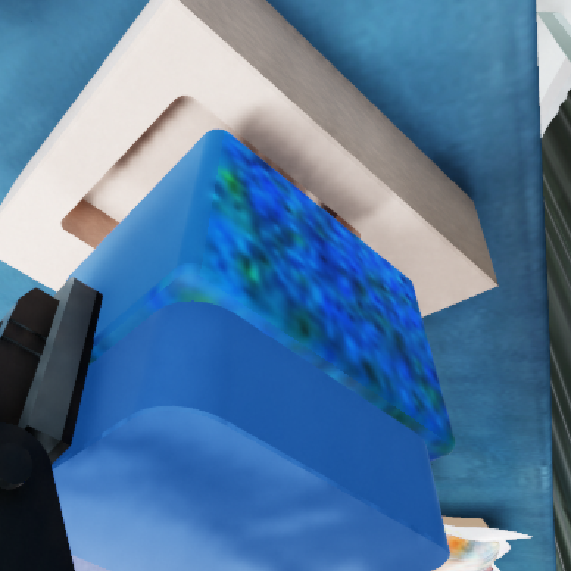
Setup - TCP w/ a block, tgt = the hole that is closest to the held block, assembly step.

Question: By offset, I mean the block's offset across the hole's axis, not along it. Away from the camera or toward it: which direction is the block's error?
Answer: Toward the camera.
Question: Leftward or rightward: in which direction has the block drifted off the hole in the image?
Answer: Rightward
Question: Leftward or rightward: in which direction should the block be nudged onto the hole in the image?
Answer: Leftward
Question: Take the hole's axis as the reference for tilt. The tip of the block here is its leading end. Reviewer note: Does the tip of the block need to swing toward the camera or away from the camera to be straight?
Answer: The tip needs to swing 6° toward the camera.
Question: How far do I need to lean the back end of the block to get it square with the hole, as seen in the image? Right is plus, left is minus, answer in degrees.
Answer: -2°
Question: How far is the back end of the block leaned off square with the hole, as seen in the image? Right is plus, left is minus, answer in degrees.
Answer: 2°
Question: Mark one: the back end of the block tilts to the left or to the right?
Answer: right
